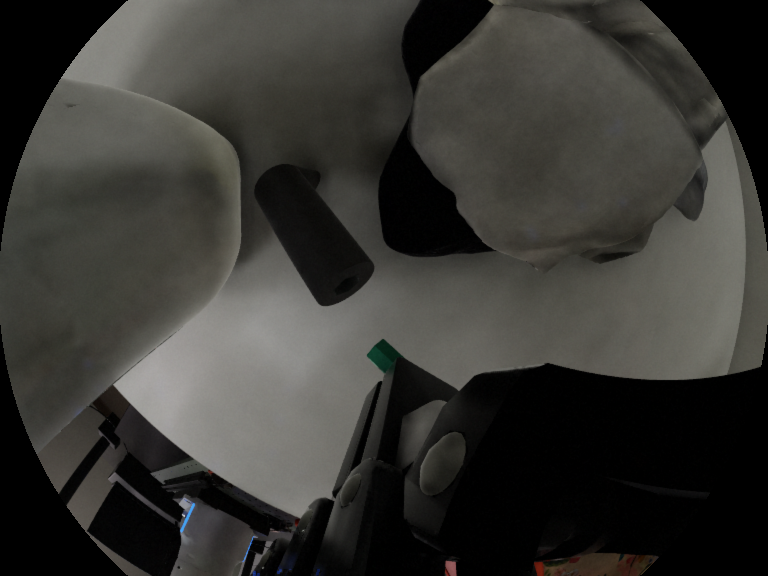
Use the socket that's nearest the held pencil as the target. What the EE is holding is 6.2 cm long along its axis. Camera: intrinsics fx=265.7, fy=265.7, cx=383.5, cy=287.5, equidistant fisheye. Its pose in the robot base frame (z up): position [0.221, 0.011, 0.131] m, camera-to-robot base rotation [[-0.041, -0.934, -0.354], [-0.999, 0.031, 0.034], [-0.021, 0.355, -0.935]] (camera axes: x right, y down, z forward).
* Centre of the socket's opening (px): [347, 285]
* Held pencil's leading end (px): [374, 348]
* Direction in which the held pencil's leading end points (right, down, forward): [-0.73, -0.63, 0.29]
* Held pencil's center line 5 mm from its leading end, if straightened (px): [384, 361]
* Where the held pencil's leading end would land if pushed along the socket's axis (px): [342, 302]
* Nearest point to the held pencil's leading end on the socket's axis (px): [383, 335]

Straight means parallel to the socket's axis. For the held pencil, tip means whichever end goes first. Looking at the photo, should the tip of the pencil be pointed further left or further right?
It should be pointed further right.

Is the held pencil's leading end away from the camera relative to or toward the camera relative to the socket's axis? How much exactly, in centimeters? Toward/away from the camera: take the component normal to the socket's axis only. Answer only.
Away, 0.98 cm

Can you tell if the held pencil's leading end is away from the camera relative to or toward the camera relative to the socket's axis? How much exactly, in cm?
Away, 0.98 cm

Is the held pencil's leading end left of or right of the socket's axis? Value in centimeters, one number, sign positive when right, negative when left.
-0.42

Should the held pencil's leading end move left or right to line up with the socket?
Right

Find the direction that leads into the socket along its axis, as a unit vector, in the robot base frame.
[0.64, 0.57, -0.52]

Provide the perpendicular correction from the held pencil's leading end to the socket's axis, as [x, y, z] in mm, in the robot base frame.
[8.0, -3.3, 6.2]

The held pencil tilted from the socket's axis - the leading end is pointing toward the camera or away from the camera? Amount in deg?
Away, 2.4°
